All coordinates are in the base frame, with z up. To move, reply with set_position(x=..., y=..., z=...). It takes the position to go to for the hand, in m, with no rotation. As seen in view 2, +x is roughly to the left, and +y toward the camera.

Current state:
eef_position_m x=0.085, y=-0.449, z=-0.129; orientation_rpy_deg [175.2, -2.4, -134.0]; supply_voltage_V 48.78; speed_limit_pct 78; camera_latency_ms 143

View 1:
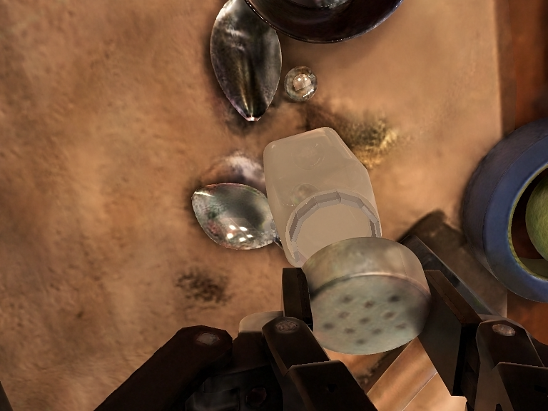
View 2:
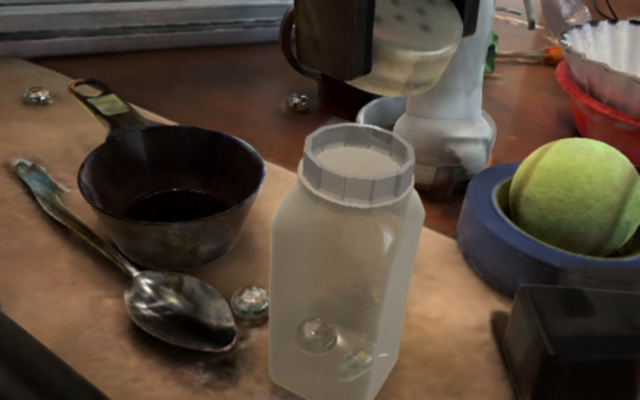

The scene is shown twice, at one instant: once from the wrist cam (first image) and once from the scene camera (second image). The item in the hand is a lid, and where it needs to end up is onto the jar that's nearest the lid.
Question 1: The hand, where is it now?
x=0.085, y=-0.449, z=-0.129

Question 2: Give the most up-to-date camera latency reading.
143 ms
